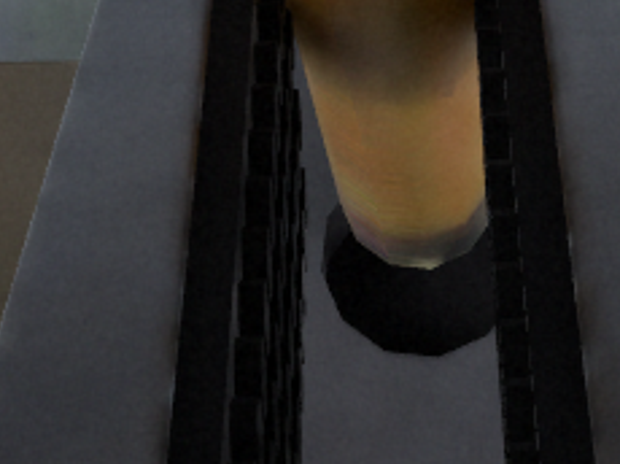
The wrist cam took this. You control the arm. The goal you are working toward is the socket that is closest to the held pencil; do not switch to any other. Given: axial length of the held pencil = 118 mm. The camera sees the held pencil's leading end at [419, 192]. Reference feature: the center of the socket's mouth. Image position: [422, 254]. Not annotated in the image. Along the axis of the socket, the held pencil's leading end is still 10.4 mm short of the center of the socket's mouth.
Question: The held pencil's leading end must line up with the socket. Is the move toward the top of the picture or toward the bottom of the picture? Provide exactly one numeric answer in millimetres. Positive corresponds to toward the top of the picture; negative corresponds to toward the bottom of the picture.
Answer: -2
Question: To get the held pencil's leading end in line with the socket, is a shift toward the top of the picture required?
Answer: no
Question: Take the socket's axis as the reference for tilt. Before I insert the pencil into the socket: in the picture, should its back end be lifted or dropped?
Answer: Lifted
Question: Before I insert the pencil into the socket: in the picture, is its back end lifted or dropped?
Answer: Dropped
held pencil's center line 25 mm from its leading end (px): [408, 127]
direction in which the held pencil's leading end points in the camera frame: [0.01, 0.35, 0.94]
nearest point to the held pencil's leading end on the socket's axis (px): [426, 224]
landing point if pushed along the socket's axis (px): [415, 223]
